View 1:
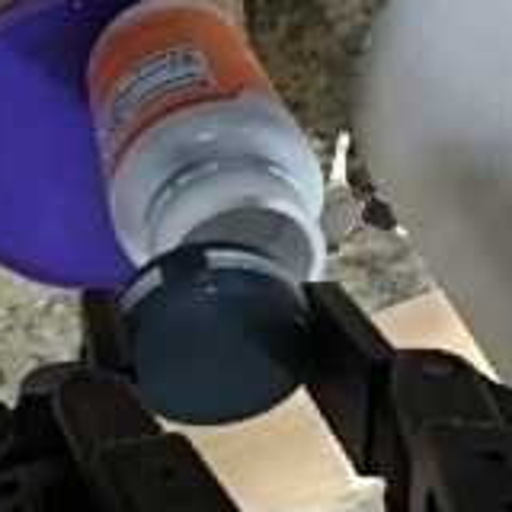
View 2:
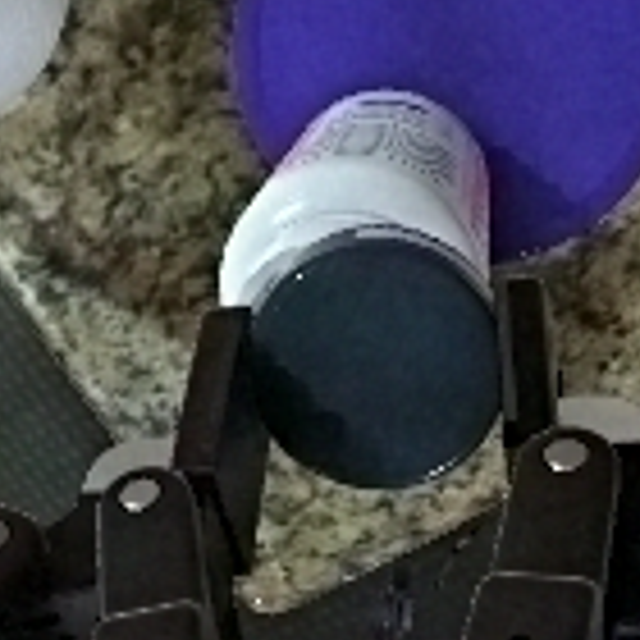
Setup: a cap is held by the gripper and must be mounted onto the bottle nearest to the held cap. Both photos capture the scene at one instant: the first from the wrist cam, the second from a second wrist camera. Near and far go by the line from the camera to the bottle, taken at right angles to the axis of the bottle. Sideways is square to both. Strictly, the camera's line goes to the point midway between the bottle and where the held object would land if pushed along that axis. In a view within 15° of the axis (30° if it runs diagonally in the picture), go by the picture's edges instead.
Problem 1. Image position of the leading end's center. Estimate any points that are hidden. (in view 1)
[205, 313]

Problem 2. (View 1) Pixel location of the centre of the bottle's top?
[241, 267]

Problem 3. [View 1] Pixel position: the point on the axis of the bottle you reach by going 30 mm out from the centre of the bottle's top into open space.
[278, 367]

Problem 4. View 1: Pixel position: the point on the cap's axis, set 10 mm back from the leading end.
[214, 349]

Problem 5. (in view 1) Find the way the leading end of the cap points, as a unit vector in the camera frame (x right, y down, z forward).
[-0.04, -0.57, 0.82]

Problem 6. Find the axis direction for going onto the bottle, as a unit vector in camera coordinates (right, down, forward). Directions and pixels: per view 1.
[-0.05, -0.53, 0.85]

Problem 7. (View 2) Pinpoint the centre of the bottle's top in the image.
[335, 344]

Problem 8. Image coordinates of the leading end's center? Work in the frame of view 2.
[382, 343]

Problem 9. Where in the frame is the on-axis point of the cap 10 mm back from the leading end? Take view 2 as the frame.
[377, 366]

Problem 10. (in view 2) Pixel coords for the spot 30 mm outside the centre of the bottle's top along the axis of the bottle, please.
[308, 424]

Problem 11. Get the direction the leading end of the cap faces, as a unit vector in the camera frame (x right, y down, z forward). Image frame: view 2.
[-0.02, -0.20, 0.98]

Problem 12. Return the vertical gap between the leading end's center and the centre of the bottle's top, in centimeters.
1.01 cm

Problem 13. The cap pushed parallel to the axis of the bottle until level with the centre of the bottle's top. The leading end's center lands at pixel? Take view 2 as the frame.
[387, 320]

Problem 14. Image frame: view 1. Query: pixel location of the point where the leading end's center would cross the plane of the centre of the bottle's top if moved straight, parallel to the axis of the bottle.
[196, 282]

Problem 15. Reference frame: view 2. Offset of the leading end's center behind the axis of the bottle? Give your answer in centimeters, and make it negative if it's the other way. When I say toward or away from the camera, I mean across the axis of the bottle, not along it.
-0.68

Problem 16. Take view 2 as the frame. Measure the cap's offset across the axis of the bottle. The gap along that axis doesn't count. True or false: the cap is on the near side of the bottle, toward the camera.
True

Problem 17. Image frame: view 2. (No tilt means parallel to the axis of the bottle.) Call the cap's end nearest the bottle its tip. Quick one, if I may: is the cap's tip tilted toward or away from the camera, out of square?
Away
